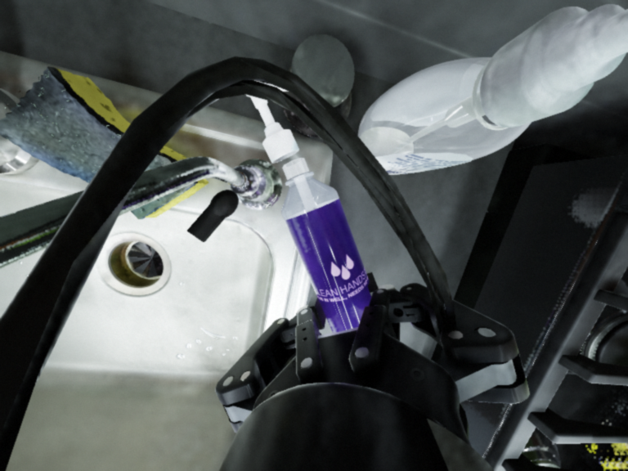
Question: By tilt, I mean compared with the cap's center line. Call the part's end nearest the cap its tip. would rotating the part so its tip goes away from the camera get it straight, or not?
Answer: no

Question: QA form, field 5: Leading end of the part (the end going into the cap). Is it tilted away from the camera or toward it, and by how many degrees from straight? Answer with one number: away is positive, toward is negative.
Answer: 6°

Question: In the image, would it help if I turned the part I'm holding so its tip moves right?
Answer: No

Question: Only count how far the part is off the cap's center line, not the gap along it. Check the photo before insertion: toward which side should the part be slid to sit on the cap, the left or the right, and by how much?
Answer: The left, 3.4 mm

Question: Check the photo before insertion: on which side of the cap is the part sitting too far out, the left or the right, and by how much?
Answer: The right, 3.4 mm
